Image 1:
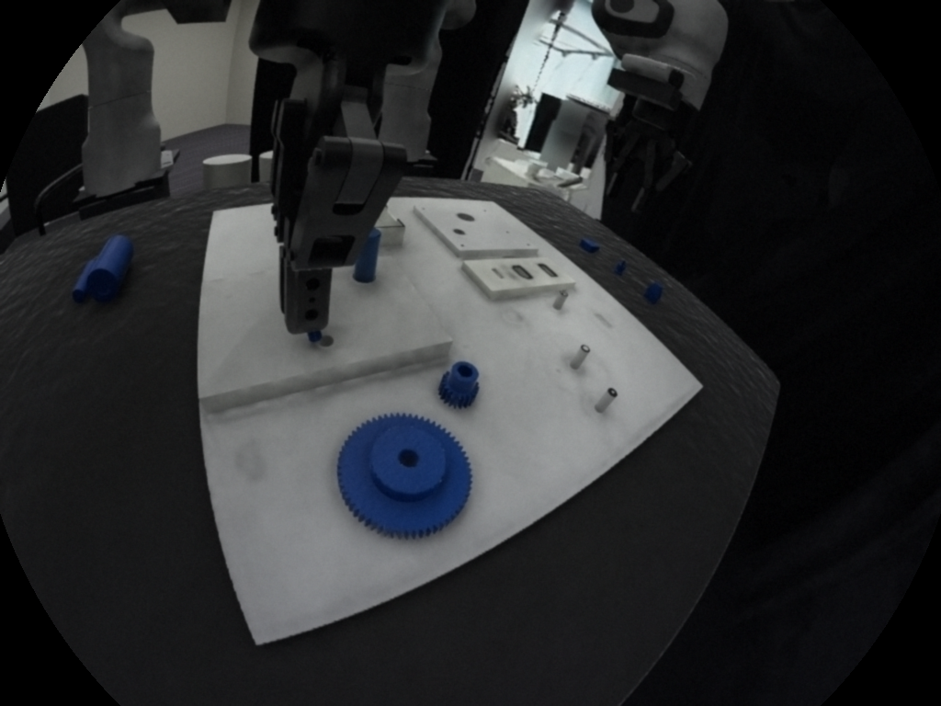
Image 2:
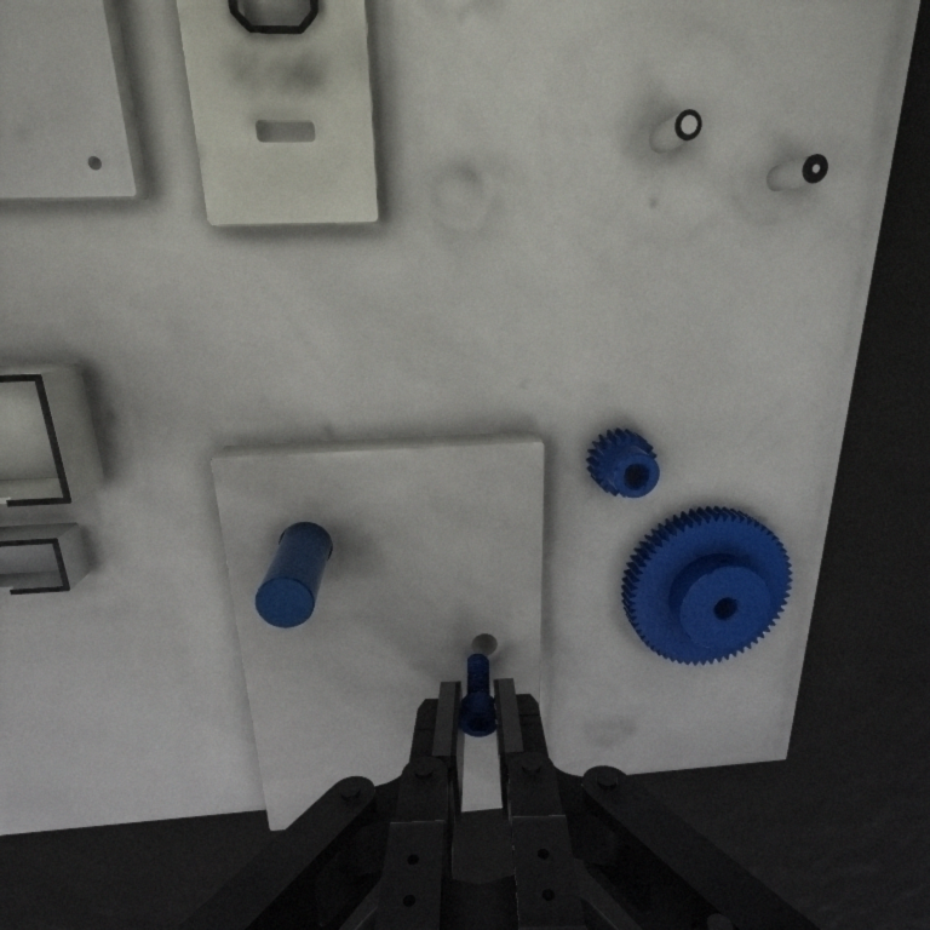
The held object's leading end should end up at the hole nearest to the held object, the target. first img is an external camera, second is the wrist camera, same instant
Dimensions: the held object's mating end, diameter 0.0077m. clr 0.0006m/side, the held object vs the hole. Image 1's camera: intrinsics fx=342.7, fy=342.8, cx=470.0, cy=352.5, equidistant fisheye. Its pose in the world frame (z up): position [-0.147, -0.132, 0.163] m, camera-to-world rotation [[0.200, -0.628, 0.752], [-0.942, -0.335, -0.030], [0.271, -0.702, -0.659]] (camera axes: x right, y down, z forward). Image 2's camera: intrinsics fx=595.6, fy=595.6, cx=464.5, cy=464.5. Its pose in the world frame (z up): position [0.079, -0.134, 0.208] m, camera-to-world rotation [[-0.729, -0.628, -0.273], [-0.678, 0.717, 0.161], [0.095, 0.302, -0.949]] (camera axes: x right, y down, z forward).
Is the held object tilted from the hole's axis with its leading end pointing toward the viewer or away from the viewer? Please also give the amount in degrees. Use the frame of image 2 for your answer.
toward, 9.2 degrees
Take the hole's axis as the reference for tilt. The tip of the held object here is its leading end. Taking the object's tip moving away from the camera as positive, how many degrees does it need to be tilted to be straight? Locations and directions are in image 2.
9.2°
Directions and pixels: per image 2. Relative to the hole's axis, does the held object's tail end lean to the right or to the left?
left
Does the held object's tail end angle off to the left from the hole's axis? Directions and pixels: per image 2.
yes
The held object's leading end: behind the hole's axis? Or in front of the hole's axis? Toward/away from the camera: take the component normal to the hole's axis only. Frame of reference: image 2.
behind
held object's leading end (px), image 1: [315, 338]
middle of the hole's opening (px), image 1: [325, 340]
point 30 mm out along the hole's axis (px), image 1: [325, 297]
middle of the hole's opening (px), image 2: [484, 645]
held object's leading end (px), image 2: [478, 660]
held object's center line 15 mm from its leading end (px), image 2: [478, 695]
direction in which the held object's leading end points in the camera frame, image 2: [0.02, -0.47, 0.88]
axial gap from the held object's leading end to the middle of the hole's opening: 0.0013 m
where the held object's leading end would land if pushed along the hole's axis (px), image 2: [477, 658]
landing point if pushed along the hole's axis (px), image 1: [315, 339]
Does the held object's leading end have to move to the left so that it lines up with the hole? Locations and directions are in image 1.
no
